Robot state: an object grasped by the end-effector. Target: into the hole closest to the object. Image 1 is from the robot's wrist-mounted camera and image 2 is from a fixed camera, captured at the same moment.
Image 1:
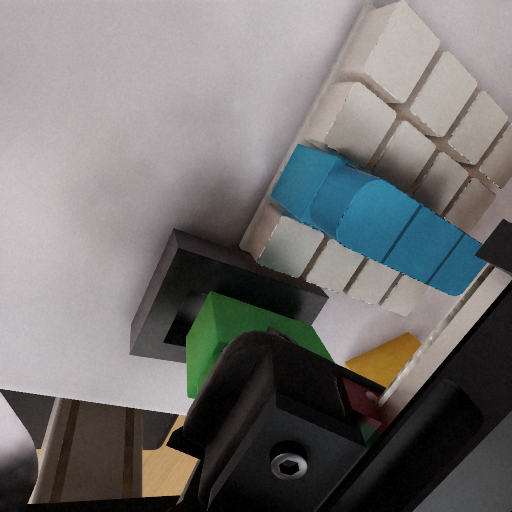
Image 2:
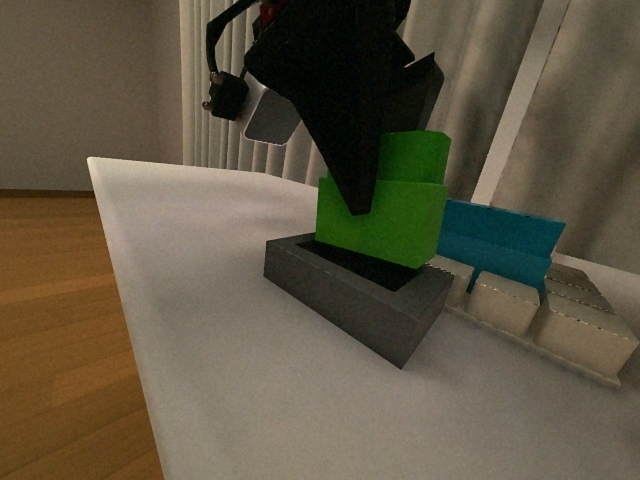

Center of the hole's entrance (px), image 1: [233, 329]
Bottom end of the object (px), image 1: [251, 331]
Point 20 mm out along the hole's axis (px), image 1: [243, 355]
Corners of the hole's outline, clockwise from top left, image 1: [188, 289], [295, 317], [268, 361], [162, 342]
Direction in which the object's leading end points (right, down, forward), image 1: [-0.21, -0.40, 0.89]
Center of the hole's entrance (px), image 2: [353, 258]
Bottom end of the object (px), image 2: [371, 247]
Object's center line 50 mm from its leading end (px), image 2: [382, 156]
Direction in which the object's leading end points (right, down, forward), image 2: [-0.07, 0.97, 0.24]
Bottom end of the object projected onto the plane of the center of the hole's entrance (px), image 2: [368, 259]
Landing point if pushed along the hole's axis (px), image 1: [247, 322]
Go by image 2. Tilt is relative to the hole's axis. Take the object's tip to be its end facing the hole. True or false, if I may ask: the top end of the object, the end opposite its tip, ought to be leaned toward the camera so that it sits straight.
True
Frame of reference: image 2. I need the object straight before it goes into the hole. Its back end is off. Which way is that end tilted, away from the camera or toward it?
Away from the camera.
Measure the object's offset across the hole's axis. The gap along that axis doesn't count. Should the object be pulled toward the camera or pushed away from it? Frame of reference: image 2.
pulled
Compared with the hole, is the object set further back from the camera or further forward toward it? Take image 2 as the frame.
Further back
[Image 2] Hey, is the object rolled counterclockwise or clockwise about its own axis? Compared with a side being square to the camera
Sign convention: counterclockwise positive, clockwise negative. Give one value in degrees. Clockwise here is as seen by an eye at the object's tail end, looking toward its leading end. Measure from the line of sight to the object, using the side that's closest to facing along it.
-27
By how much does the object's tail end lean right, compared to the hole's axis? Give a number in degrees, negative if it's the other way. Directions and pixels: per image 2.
-6
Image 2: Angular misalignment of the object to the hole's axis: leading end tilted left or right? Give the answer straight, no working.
Right
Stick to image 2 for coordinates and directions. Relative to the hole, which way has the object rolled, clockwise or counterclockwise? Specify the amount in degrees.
Clockwise, 1 deg
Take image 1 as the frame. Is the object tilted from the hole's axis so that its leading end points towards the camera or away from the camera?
Away
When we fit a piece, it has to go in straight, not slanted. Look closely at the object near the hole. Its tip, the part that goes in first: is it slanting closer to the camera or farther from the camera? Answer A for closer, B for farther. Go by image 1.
B
